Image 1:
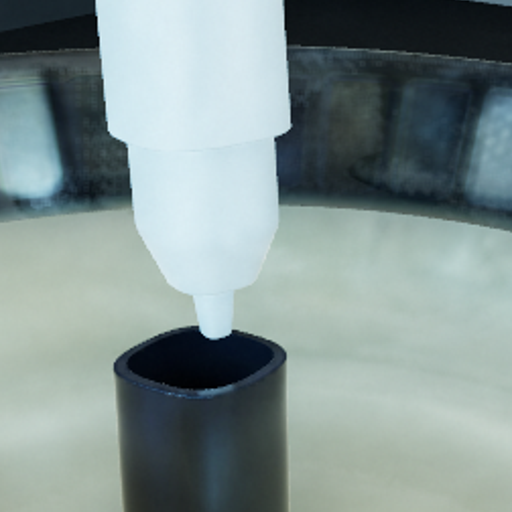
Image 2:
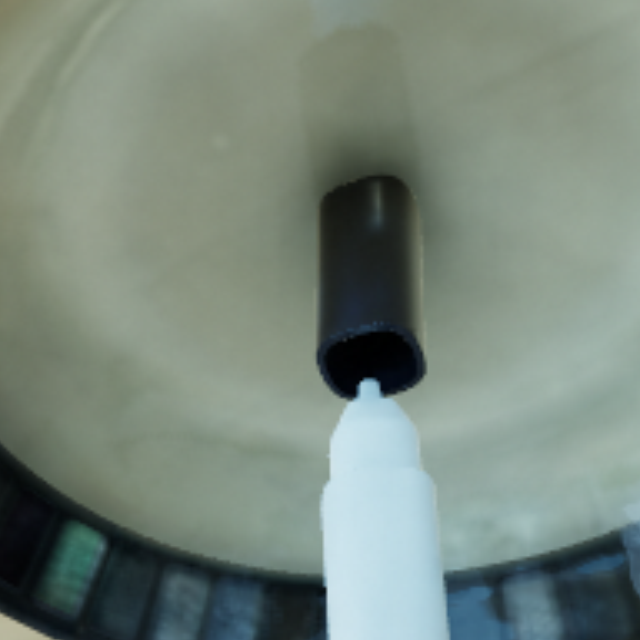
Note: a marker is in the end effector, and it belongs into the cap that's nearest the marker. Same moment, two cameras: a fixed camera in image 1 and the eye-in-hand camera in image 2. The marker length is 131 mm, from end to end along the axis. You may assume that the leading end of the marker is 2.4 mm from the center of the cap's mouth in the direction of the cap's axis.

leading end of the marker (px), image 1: [216, 337]
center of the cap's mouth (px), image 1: [201, 359]
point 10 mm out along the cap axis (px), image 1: [197, 279]
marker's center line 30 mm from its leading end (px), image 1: [196, 85]
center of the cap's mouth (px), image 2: [371, 364]
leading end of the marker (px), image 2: [368, 382]
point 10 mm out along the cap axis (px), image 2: [372, 410]
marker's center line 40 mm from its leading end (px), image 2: [383, 578]
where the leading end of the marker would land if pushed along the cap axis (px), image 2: [368, 372]
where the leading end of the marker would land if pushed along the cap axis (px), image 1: [217, 356]

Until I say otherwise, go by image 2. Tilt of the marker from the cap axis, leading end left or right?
left

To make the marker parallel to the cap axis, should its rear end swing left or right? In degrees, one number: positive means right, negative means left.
-2

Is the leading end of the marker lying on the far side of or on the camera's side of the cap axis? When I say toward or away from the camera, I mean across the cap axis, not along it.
far side

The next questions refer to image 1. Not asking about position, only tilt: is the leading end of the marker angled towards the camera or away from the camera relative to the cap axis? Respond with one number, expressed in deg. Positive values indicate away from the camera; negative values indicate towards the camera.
-1

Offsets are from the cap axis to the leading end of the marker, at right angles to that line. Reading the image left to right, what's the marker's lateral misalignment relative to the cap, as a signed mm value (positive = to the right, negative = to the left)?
+2 mm

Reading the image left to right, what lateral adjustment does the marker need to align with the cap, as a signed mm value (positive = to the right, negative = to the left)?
-2 mm
